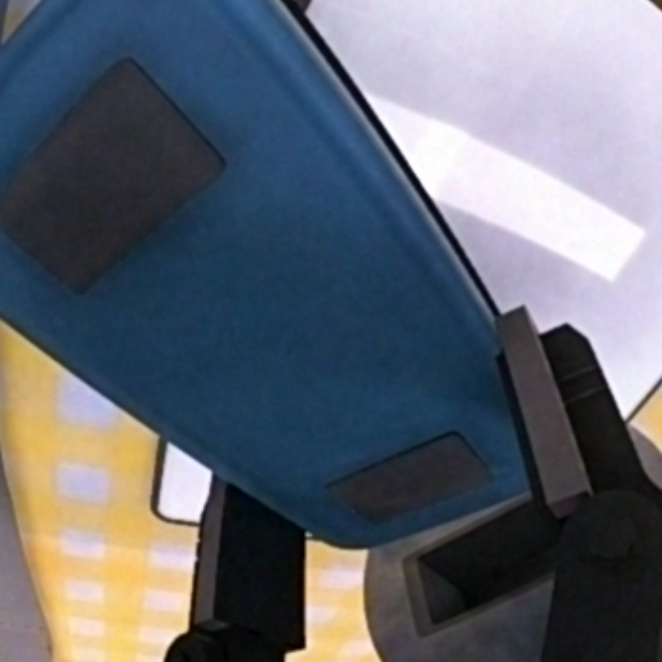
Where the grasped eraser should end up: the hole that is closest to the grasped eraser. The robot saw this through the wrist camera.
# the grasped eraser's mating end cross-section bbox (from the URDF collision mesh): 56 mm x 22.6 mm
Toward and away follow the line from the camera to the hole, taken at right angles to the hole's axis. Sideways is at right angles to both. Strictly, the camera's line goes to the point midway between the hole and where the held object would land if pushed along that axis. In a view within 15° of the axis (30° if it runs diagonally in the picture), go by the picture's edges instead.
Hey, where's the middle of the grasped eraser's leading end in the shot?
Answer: (447, 481)

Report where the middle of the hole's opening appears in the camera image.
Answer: (511, 549)

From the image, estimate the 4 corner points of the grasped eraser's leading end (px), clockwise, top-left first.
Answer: (362, 475), (529, 406), (552, 487), (366, 554)

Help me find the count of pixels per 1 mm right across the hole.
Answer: 3.7

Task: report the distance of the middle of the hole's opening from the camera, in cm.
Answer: 14.9 cm

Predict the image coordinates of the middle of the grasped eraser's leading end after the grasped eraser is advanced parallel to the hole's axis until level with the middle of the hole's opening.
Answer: (504, 540)

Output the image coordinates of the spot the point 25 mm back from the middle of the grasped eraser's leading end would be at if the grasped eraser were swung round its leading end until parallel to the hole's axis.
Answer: (388, 419)

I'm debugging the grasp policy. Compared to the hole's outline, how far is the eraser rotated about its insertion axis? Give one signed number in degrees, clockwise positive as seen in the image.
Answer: 8°

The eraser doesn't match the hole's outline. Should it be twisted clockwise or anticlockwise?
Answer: anticlockwise

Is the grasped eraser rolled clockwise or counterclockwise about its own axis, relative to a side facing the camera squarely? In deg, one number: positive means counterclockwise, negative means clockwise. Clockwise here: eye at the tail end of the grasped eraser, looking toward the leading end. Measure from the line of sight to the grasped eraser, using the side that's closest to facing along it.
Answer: -29

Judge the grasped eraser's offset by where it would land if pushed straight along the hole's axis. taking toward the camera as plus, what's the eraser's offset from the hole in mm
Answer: -3.5 mm

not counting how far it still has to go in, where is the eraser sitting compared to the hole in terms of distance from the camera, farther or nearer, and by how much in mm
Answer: farther, 3.5 mm

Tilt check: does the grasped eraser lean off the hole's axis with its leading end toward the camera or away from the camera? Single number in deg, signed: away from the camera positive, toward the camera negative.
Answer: 1
